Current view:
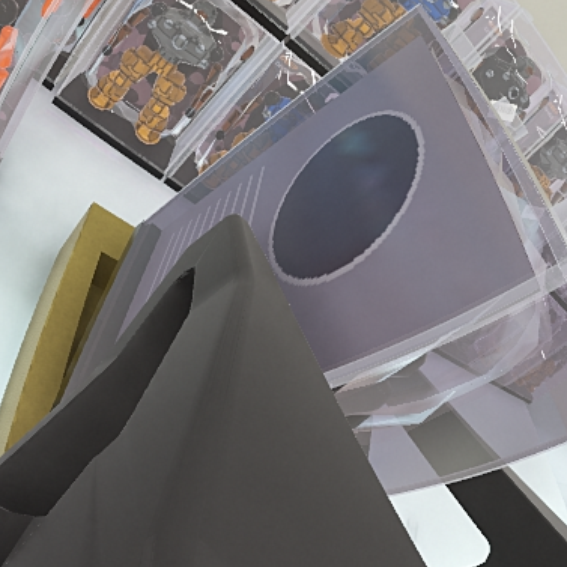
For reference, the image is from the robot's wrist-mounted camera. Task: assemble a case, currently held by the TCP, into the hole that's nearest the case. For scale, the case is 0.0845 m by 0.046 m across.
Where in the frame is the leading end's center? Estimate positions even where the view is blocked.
(151, 363)
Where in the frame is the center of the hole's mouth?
(138, 374)
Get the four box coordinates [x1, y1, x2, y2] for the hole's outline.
[39, 251, 203, 517]
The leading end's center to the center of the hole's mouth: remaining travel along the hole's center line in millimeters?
10 mm
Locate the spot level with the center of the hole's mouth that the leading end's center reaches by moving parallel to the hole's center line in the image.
(136, 375)
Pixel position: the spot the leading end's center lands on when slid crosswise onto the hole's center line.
(152, 362)
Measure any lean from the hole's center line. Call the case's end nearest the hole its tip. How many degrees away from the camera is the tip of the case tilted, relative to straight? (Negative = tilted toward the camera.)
5°
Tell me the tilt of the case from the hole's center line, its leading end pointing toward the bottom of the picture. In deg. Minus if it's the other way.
-9
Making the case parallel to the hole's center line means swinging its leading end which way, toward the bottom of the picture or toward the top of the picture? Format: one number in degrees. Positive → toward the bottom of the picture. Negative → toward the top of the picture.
9
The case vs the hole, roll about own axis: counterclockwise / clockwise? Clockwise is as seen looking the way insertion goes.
Clockwise
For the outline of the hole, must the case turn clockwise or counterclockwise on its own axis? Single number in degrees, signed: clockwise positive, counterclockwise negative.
-5
